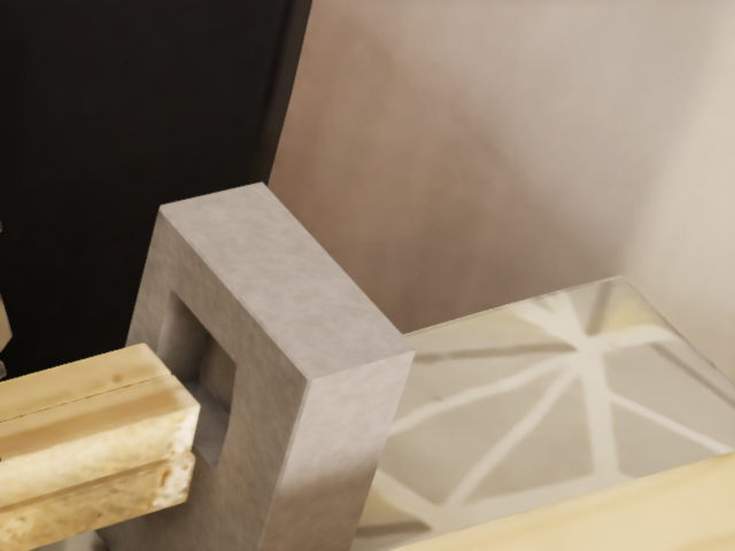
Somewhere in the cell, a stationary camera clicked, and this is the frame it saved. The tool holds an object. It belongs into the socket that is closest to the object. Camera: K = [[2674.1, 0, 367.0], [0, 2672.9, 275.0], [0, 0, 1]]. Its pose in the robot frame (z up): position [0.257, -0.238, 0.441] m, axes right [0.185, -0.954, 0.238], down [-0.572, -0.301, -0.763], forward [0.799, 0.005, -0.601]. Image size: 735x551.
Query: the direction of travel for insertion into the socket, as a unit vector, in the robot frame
[0.72, -0.69, 0.00]
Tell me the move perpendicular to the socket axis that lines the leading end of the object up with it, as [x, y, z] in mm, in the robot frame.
[-1.3, -1.3, 12.8]
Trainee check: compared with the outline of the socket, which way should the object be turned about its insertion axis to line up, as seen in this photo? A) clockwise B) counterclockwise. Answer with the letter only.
A
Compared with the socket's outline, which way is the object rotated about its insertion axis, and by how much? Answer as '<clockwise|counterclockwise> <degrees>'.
counterclockwise 3
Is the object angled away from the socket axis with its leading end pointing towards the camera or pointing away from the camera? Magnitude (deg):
1 degree towards
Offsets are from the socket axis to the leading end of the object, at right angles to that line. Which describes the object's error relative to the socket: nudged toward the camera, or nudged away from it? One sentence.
It's nudged away from the camera.
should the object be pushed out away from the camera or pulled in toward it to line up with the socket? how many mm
pulled in toward the camera, 10.8 mm
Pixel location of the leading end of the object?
(167, 420)
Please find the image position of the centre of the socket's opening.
(193, 380)
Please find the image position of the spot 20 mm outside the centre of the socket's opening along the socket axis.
(115, 401)
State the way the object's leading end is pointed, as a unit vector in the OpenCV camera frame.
[0.80, -0.22, 0.56]
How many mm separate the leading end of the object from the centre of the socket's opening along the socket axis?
2.7 mm
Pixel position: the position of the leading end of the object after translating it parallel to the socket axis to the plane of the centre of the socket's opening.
(177, 417)
